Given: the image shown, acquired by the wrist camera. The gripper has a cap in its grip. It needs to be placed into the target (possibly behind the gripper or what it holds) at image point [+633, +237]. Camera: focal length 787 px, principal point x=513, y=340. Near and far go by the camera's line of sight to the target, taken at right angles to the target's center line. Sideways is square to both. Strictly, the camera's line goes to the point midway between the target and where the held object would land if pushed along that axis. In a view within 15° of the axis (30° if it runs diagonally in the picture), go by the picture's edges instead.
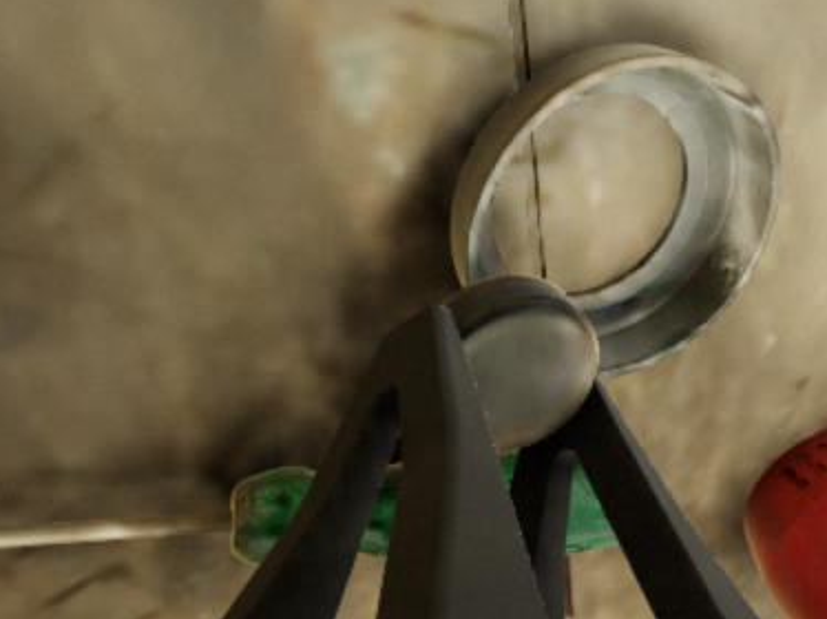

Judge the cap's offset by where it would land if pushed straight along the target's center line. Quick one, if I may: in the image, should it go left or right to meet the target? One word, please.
right
